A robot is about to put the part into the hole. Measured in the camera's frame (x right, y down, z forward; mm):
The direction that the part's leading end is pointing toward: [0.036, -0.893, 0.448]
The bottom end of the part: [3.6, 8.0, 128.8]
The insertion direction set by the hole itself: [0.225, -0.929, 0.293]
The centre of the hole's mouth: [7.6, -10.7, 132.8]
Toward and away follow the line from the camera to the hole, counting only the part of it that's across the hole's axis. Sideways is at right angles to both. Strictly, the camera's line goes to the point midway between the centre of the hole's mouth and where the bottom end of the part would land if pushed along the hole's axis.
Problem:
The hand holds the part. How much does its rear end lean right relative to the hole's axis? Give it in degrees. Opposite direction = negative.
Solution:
10.5

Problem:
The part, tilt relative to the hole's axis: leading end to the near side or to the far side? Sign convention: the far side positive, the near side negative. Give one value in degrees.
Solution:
9.6

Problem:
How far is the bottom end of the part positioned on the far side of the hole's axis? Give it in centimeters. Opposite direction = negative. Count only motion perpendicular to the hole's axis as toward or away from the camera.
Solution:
0.2
